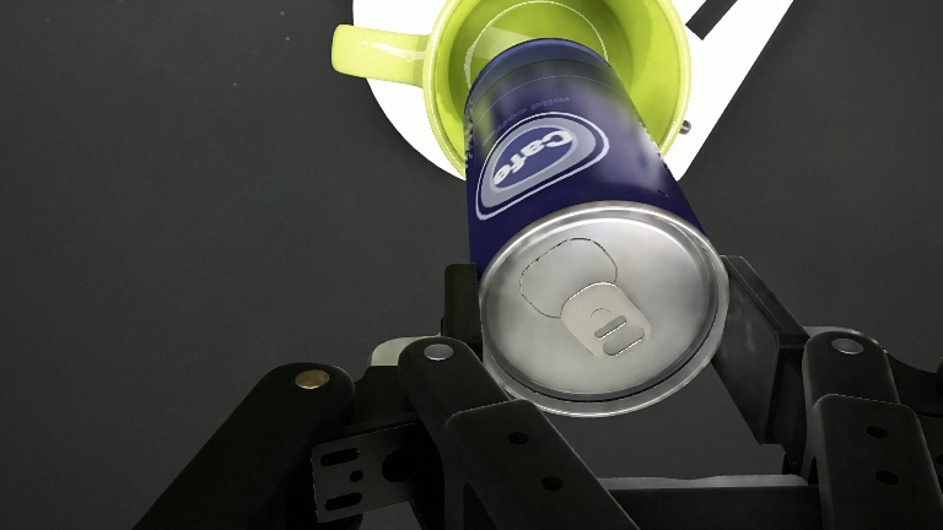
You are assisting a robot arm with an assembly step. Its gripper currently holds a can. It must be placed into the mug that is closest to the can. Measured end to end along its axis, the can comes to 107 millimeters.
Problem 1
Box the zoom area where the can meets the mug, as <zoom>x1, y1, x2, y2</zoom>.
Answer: <zoom>310, 0, 820, 510</zoom>
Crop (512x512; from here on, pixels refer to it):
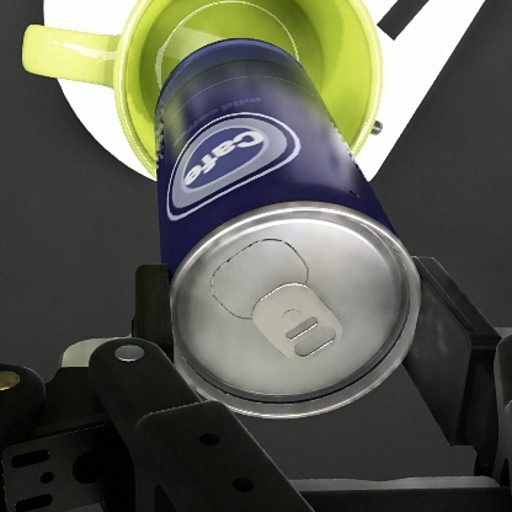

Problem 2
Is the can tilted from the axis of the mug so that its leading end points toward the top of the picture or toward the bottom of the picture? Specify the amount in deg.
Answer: Up, 17°

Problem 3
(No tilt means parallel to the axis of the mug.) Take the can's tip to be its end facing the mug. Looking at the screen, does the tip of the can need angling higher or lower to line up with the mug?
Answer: Lower

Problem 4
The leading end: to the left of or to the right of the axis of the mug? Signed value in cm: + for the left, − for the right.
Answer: +0.4

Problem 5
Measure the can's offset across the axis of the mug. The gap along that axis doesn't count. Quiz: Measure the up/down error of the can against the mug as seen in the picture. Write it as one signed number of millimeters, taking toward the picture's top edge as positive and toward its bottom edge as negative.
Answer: -10 mm

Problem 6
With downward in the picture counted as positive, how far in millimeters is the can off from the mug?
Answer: +10 mm

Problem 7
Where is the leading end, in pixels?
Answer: (235, 118)

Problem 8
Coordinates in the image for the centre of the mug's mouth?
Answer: (248, 82)

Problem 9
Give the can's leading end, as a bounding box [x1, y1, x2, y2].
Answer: [154, 37, 317, 191]

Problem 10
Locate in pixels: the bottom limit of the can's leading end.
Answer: (231, 191)

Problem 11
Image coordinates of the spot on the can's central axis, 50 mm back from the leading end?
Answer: (256, 191)

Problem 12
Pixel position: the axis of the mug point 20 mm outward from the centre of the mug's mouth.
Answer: (254, 85)

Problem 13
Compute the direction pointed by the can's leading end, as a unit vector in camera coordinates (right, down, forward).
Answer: [-0.03, -0.53, 0.85]

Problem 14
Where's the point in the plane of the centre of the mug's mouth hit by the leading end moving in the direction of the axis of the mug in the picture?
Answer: (233, 115)

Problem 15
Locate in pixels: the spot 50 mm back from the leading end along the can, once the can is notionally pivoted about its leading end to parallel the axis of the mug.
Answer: (250, 135)
